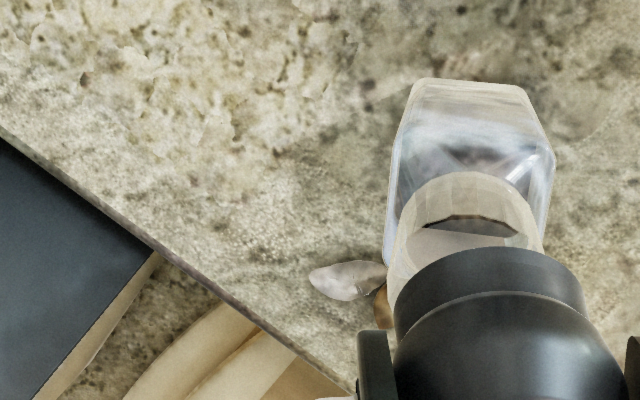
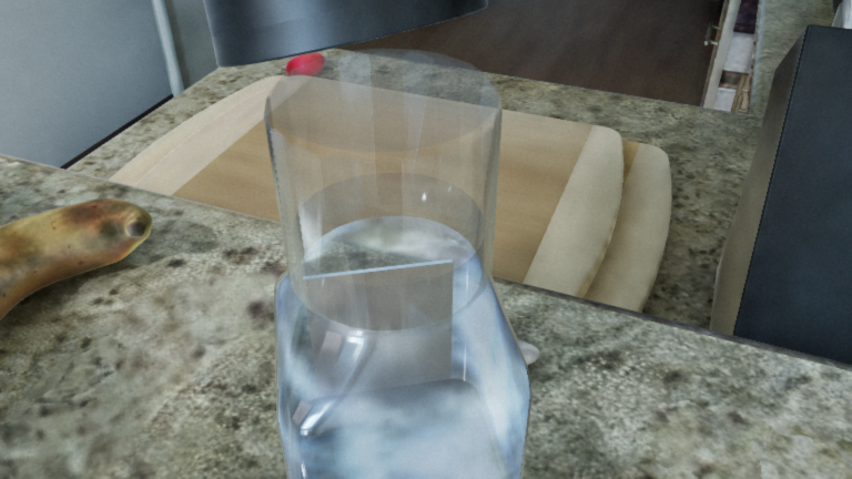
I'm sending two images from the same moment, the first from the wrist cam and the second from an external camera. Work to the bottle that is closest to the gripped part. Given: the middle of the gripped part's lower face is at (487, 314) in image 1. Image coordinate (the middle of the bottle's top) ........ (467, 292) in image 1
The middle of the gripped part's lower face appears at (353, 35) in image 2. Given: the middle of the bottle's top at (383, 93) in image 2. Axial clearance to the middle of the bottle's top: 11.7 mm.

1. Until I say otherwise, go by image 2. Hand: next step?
Swing the gripped part's tail end 10° to the right and 18° nearer to the camera, pivoting on its leading end. Move the gripped part 4.8 mm to the right and 1.0 mm further from the camera. Then push it straight on.
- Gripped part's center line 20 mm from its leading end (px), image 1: (499, 379)
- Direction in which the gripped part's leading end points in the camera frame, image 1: [0.05, -0.63, 0.77]
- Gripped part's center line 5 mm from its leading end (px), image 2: (346, 6)
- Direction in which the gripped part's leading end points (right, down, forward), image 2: [0.21, 0.92, 0.32]
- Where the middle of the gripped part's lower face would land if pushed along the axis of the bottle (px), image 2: (357, 96)
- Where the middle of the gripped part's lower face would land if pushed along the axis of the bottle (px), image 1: (485, 293)

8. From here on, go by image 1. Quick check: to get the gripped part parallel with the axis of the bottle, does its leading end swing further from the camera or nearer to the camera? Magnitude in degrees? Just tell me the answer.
Further, 20°
